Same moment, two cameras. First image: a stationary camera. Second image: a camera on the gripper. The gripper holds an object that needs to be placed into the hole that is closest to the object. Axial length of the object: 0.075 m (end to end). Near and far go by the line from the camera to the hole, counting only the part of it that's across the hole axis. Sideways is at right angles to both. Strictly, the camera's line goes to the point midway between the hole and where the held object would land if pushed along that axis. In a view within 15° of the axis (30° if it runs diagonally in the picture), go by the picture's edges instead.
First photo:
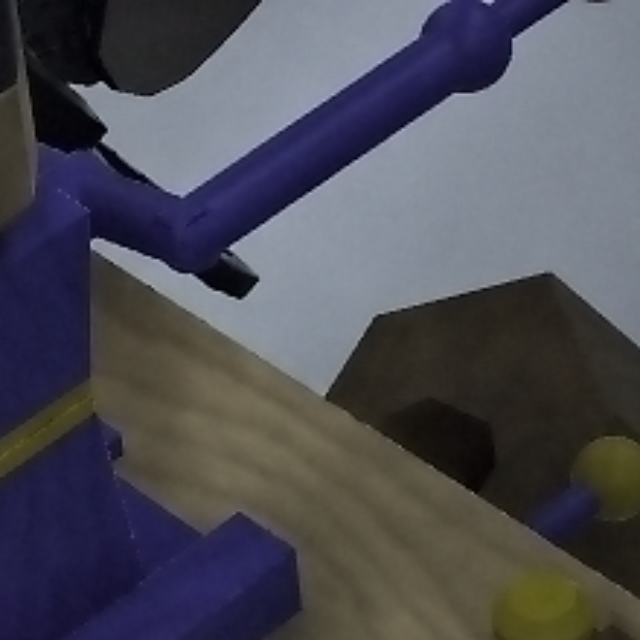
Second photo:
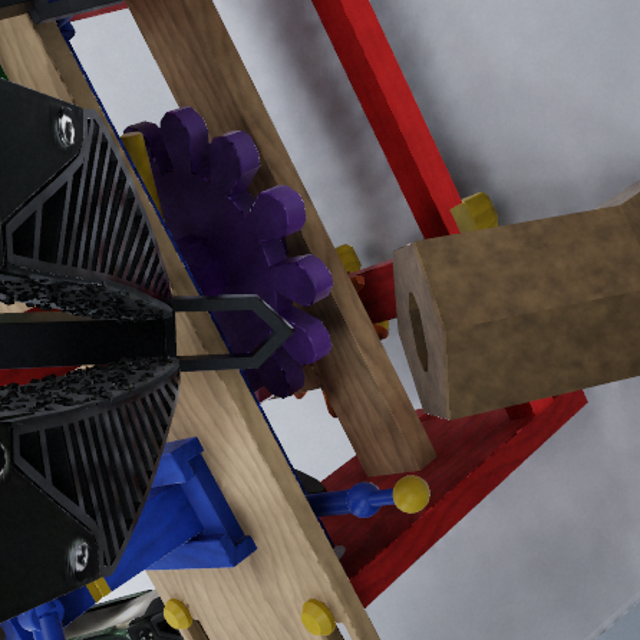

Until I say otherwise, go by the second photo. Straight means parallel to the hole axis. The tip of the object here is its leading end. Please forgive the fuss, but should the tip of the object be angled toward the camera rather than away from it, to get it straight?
Yes

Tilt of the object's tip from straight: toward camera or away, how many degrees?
Away, 2°

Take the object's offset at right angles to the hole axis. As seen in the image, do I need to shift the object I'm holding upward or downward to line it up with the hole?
downward

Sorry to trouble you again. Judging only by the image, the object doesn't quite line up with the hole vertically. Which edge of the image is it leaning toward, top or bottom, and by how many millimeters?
Top, 5.7 mm

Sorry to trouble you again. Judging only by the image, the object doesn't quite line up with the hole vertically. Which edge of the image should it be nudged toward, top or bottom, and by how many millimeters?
Bottom, 5.7 mm

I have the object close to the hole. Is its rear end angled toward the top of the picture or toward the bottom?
Top

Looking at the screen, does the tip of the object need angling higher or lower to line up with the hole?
Higher

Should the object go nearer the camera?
No

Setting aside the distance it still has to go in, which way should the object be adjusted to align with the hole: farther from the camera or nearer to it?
Farther

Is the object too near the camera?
Yes
